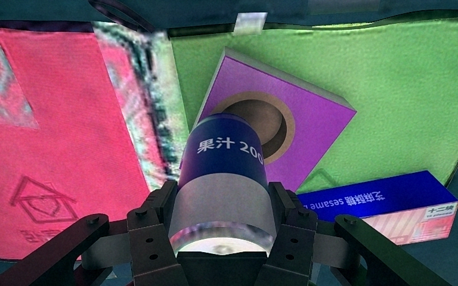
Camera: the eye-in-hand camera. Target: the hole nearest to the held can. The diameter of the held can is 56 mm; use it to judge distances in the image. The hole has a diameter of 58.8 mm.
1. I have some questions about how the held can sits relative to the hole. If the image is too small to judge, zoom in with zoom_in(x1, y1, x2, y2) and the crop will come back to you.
zoom_in(90, 16, 360, 286)
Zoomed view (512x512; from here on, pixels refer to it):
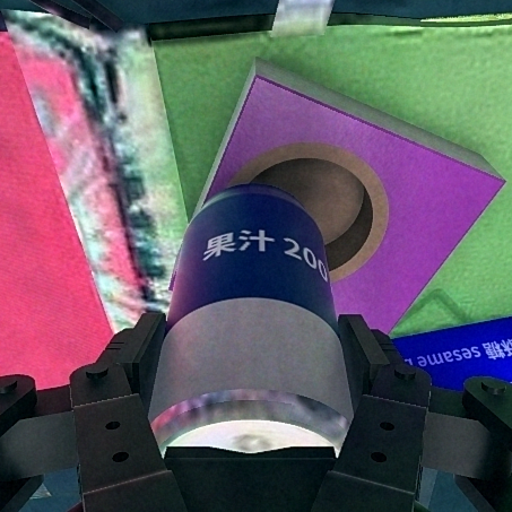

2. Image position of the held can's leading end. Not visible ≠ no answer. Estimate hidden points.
(253, 234)

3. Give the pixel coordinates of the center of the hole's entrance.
(303, 222)

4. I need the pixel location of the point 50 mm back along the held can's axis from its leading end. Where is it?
(252, 324)

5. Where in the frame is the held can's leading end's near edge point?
(247, 183)

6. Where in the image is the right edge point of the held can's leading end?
(312, 230)

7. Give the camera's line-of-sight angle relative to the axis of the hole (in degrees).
32 degrees

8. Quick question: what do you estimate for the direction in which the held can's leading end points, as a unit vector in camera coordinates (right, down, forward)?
[-0.01, -0.61, 0.79]

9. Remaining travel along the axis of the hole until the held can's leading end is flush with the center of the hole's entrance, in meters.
0.0058 m

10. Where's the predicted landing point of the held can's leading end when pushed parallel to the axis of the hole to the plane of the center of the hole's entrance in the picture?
(253, 226)

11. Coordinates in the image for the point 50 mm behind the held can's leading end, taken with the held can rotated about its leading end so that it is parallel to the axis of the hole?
(252, 315)

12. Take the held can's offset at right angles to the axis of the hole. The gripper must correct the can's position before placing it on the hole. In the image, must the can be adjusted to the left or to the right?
To the right

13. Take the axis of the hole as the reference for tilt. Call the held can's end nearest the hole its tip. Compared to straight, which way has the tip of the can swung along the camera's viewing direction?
Toward the camera
